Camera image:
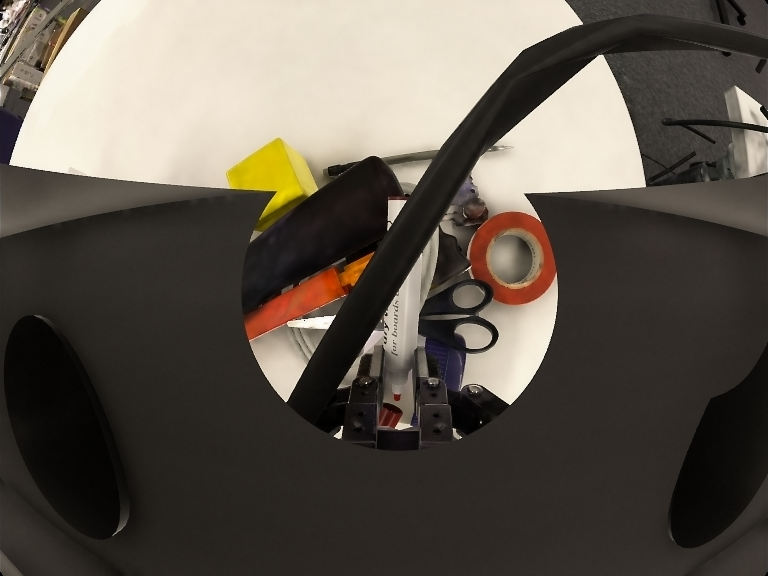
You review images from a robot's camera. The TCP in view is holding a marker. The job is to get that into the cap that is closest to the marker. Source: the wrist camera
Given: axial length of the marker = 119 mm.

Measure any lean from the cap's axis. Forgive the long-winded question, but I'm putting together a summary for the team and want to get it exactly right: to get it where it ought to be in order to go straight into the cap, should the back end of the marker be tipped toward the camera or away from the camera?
Away

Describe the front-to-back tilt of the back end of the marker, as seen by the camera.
Leaning toward the camera

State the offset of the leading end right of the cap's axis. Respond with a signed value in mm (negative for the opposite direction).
0

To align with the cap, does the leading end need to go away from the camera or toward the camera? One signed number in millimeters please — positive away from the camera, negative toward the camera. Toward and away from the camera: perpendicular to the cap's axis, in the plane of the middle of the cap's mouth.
2

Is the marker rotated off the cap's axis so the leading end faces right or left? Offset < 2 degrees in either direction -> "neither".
right

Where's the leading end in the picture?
[396, 400]

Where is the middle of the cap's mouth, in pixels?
[392, 408]

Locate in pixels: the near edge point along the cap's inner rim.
[391, 411]

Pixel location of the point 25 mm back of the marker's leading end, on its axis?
[399, 364]

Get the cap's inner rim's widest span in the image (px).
20 px

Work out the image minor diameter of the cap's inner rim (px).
6 px

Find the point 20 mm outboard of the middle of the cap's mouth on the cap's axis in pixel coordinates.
[405, 380]

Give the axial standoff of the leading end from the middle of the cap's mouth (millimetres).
6 mm

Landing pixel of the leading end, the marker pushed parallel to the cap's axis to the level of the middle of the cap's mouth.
[392, 409]
